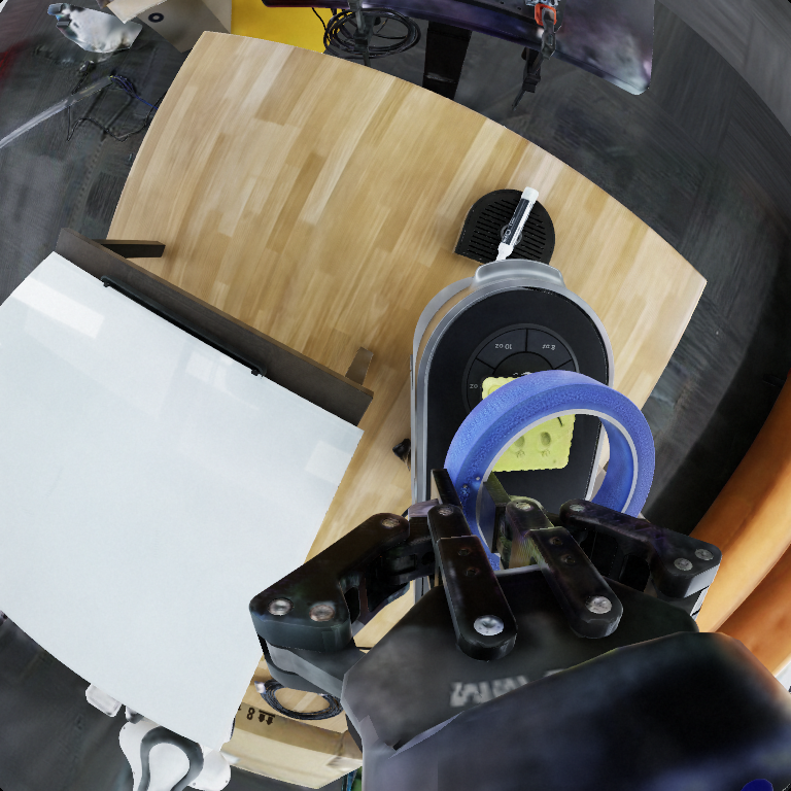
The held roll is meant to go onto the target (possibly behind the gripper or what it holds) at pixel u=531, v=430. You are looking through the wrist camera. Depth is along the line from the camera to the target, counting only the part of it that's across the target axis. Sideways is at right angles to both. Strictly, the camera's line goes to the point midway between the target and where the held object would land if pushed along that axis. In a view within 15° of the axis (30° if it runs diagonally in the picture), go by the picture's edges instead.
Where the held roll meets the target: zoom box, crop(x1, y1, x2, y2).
crop(440, 330, 710, 600)
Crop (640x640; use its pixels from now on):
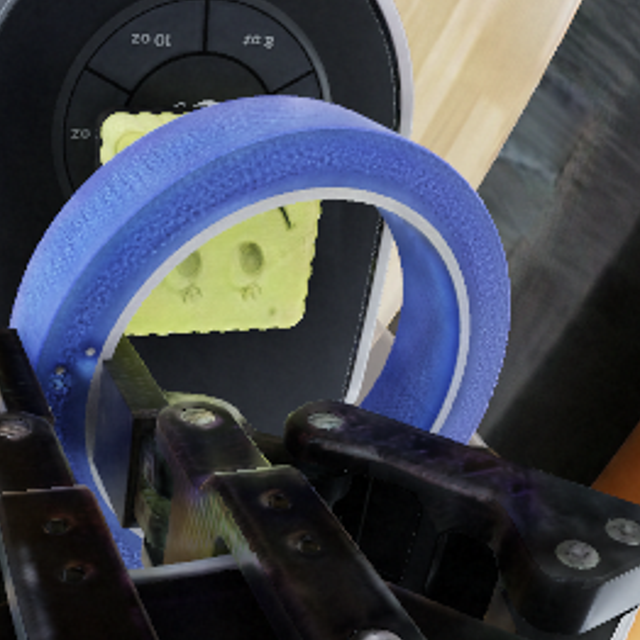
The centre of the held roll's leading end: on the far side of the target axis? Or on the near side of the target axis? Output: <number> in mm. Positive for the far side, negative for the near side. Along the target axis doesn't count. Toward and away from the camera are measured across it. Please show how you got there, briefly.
Leading end at [246, 336], target at [217, 237]
Gap along the axis ≈ 22.1 mm
Pushed straight on, it lands at [216, 289]
Its miss has a component of 42.4 px to the far side
Scale that way ≈ 3.7 px/mm
Offset = 42.4 / 3.7 = 11.5 mm
=> +11.5
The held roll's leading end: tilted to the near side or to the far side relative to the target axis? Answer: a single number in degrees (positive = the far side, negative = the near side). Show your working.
If it were straight, the held roll would be seen about 36° from end-on
It's seen about 36° from end-on
Its rear end leans 36 - 36 = 0°
=> 0
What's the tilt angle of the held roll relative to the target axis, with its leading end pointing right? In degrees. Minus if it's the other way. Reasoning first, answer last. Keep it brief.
Leading end at [246, 336]
20 mm back along its center line: [283, 383]
If it were straight, that would be at [278, 387]
The difference has a component of 7.0 px right
At about 5.22 px/mm, that's 7.0 / 5.22 = 1.3 mm
Its rear end leans asin(1.3 / 20) = 4° that way, so its leading end points left
=> -4
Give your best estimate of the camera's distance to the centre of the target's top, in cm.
20.8 cm
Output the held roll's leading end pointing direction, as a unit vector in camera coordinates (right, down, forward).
[-0.02, -0.27, 0.96]
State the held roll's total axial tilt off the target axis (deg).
4°
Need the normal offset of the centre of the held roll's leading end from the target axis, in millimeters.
13.3 mm
